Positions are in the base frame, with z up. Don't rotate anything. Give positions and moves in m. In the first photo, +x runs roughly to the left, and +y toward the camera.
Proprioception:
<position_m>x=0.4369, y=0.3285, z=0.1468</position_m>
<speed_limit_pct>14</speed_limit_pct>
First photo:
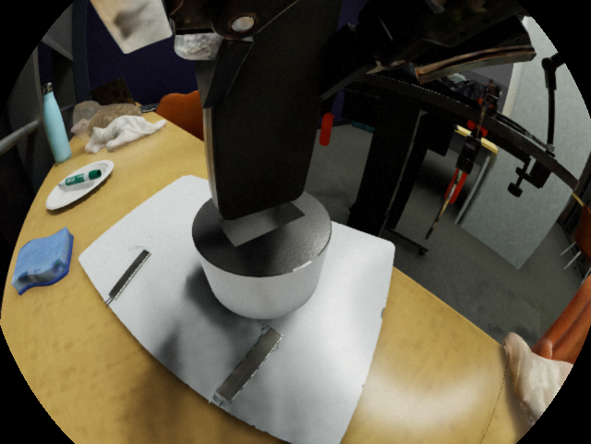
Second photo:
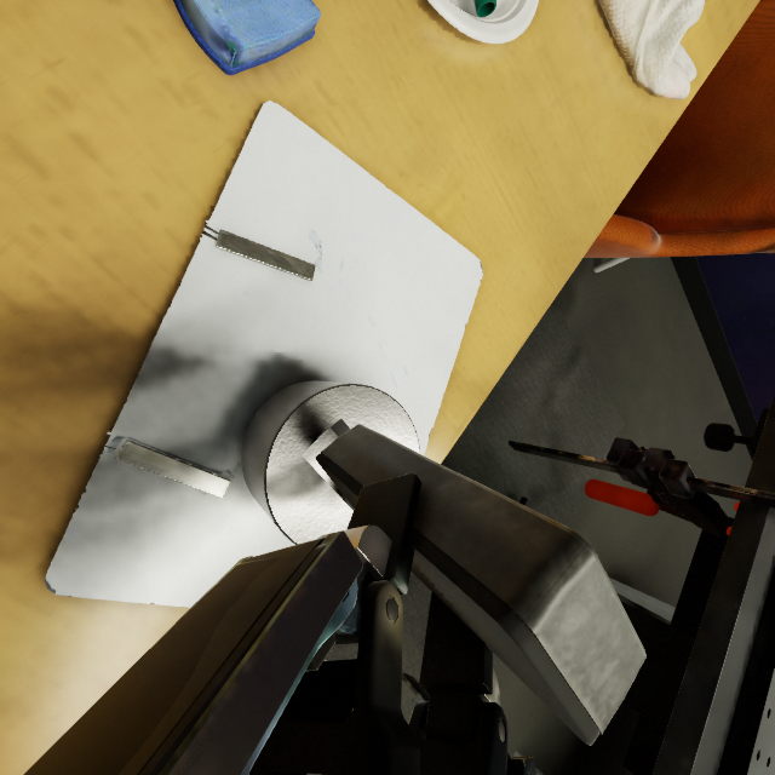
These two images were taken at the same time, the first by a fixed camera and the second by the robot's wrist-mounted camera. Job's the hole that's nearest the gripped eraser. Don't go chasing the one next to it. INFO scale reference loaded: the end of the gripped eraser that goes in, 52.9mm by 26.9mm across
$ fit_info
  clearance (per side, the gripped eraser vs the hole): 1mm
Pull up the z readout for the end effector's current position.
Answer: 0.1468

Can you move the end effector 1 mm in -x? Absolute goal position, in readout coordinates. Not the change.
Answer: x=0.4359, y=0.3285, z=0.1468

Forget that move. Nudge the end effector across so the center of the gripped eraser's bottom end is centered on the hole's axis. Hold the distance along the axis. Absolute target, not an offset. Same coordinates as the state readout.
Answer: x=0.4340, y=0.3247, z=0.1468
